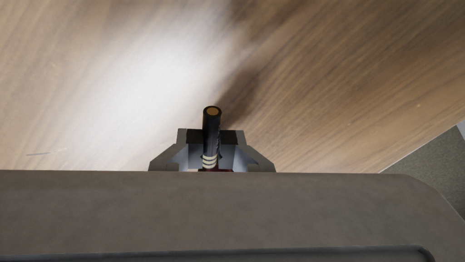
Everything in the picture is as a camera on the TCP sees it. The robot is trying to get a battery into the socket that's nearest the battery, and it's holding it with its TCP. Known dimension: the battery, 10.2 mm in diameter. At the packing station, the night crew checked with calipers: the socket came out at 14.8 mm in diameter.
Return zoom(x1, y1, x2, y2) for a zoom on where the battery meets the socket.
zoom(140, 100, 250, 210)
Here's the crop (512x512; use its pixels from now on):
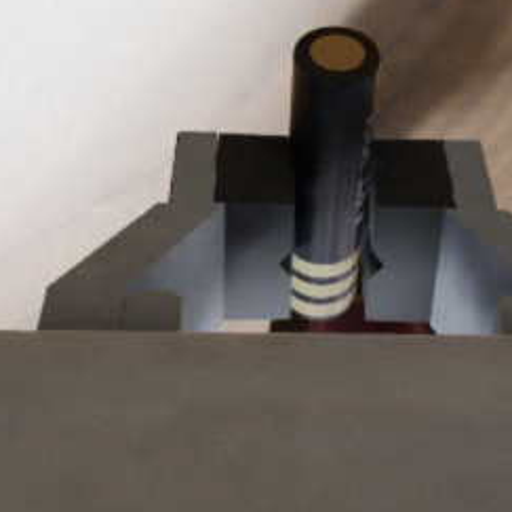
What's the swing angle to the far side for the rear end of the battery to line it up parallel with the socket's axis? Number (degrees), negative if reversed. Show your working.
If it were straight, the battery would be seen about 49° from end-on
It's seen about 39° from end-on
Its rear end leans 49 - 39 = 10° to the near side, so its leading end points to the far side
Final answer: 10
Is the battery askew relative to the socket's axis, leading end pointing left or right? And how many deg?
right, 2°
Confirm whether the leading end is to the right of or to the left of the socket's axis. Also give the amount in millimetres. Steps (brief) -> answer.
Leading end at (317, 296), socket at (368, 336)
Gap along the axis ≈ 10.1 mm
Pushed straight in, it lands at (309, 350)
Its miss has a component of 56.2 px left
Scale that way ≈ 6.89 px/mm
Offset = 56.2 / 6.89 = 8.2 mm
Final answer: left, 8.2 mm
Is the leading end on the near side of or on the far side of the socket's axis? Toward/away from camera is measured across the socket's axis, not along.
near side
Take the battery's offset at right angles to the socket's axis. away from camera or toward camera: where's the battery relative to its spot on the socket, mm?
toward camera, 4.7 mm
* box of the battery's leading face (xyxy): [280, 268, 354, 326]
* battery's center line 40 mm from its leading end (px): (334, 81)
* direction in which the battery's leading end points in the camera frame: [-0.11, 0.71, 0.69]
